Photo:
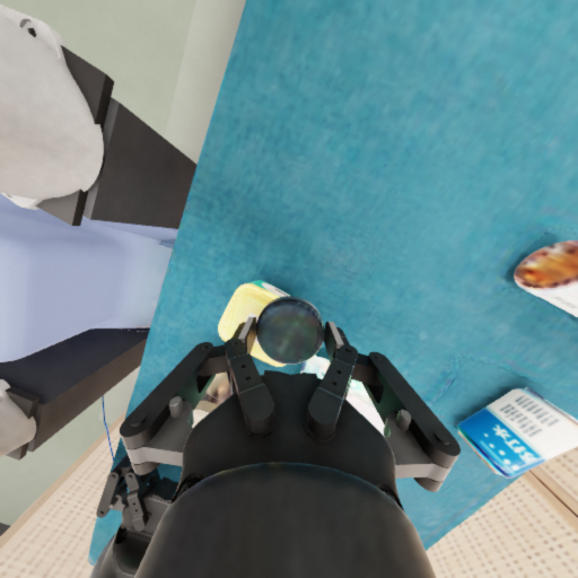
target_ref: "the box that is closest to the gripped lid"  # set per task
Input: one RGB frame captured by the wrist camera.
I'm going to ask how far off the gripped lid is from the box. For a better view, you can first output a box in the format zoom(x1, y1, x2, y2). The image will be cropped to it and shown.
zoom(190, 210, 470, 490)
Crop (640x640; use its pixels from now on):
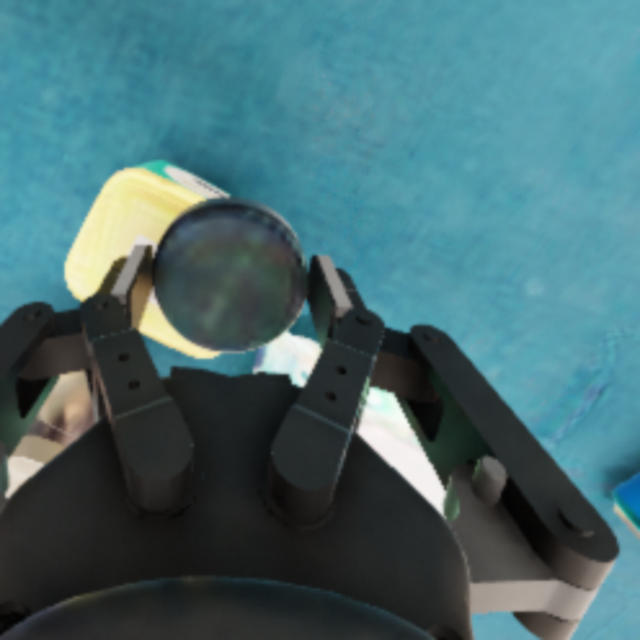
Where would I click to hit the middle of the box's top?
(168, 277)
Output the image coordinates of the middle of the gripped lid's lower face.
(228, 269)
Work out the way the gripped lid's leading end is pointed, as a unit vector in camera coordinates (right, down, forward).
[0.02, -0.24, 0.97]
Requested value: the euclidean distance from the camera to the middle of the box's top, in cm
18.6 cm
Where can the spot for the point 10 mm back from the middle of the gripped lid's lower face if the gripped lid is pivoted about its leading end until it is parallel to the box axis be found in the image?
(228, 280)
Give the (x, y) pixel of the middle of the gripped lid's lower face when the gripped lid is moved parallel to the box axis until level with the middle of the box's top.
(229, 267)
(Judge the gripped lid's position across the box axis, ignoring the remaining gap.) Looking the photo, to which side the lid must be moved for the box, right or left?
Left
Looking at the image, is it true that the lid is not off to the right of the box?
No
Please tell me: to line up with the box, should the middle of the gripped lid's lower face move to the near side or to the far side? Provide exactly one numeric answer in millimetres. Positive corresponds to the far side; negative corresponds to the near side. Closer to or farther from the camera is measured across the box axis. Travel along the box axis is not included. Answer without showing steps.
10.7
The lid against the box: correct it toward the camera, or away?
away
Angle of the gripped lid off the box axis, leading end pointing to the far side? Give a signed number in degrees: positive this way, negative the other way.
1
